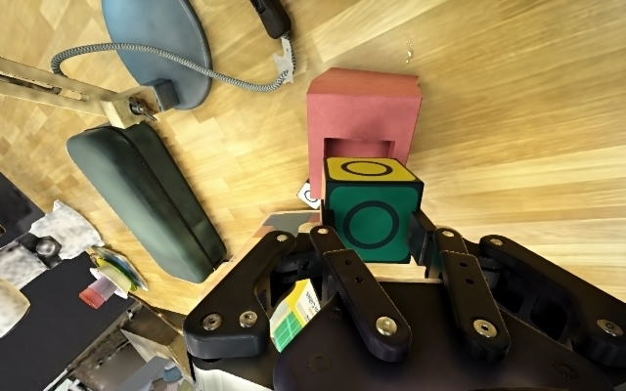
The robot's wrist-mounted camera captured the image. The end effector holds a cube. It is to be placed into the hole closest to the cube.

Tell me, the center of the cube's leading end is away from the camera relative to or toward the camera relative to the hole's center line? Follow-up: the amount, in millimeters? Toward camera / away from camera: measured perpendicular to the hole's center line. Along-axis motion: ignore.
away, 1.2 mm

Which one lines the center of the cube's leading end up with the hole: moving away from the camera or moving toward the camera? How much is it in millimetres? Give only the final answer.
toward, 1.2 mm

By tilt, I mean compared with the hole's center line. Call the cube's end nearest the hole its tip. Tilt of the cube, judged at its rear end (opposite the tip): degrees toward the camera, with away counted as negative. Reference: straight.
18°

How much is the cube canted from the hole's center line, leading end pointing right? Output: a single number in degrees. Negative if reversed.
-8

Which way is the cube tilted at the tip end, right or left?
Left

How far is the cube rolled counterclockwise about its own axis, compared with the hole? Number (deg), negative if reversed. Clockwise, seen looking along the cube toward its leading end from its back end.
-1

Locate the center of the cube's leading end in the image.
[356, 191]

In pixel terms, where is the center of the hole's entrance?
[356, 168]

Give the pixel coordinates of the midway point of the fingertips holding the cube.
[365, 212]

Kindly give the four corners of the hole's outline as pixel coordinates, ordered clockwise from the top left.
[323, 137], [395, 140], [384, 195], [323, 191]

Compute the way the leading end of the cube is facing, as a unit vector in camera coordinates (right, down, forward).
[0.01, -0.37, 0.93]

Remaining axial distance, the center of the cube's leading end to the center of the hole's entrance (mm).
28.9 mm

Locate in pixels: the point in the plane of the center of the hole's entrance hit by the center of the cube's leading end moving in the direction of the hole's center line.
[357, 169]

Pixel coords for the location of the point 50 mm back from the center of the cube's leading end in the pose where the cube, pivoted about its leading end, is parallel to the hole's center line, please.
[356, 242]

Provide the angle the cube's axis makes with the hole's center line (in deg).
20°

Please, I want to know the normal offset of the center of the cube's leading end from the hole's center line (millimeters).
1.4 mm
